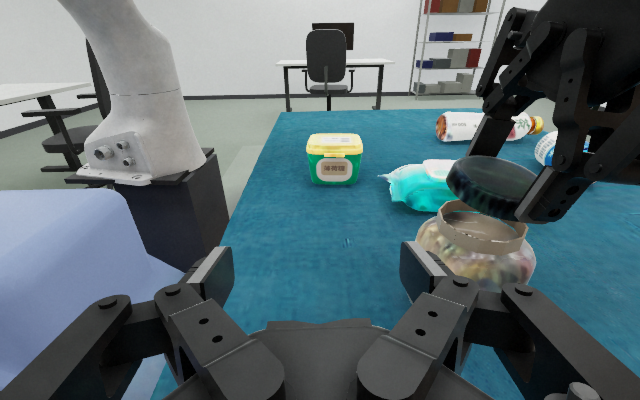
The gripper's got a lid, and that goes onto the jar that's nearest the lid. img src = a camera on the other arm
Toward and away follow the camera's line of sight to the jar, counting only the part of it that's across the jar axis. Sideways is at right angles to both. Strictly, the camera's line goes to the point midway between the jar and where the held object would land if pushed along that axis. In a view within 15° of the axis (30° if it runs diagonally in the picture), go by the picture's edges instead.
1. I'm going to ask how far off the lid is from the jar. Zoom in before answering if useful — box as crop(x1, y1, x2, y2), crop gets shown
crop(400, 130, 580, 310)
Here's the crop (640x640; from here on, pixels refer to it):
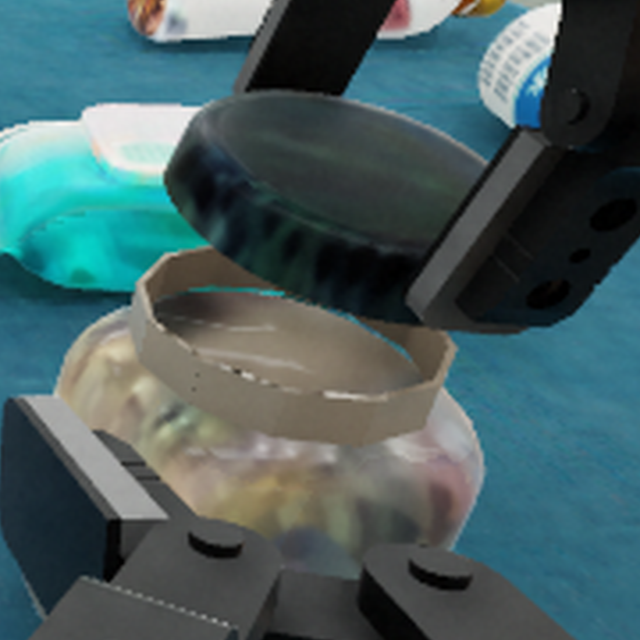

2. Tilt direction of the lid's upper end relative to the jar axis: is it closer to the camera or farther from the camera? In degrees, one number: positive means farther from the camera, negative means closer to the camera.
-2.5

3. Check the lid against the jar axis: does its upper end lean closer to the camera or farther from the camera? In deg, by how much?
closer, 2.5 degrees

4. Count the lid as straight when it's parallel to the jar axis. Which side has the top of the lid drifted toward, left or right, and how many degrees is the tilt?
Right, 11.6°

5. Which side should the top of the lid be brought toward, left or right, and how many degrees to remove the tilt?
Left, 11.6°

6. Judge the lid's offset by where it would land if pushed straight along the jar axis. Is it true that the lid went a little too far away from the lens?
Yes

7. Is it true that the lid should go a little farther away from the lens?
No

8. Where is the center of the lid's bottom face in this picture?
[326, 220]

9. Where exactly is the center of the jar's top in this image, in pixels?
[288, 312]

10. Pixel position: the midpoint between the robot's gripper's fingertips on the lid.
[357, 198]

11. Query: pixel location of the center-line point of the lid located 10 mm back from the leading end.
[350, 181]

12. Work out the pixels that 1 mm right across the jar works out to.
5.3

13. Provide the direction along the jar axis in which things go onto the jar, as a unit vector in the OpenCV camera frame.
[0.01, 0.87, 0.49]

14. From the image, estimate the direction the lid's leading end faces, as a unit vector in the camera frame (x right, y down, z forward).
[-0.13, 0.78, 0.61]

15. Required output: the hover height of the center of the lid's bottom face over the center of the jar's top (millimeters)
20 mm

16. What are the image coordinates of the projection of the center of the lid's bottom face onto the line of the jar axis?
[313, 232]

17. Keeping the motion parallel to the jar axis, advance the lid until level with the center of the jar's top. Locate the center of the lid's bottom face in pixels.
[301, 299]

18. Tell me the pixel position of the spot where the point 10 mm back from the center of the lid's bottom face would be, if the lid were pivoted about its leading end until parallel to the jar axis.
[339, 177]
